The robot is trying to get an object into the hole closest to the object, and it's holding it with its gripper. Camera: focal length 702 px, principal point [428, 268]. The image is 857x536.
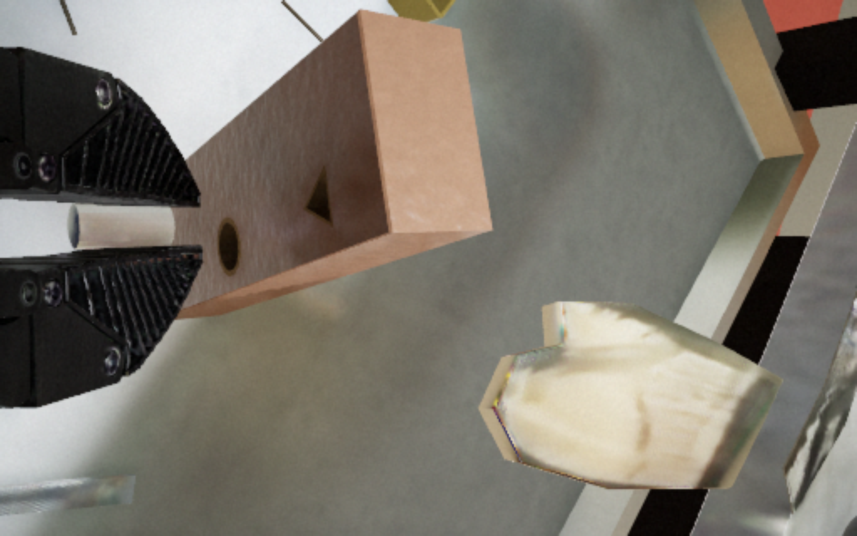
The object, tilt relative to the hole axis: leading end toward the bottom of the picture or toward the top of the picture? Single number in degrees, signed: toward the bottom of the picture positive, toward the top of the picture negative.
+0.9

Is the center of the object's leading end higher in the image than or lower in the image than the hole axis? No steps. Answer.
Higher

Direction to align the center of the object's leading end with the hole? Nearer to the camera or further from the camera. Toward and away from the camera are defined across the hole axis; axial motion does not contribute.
Further
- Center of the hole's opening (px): [228, 246]
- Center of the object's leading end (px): [168, 226]
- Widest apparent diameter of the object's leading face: 42 px
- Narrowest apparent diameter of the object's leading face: 15 px
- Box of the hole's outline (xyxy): [219, 222, 238, 270]
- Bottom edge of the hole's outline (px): [229, 270]
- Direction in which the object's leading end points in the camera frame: [0.77, -0.04, 0.64]
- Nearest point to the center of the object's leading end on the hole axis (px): [167, 249]
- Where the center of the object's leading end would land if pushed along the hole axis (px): [230, 225]
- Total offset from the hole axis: 6.8 mm
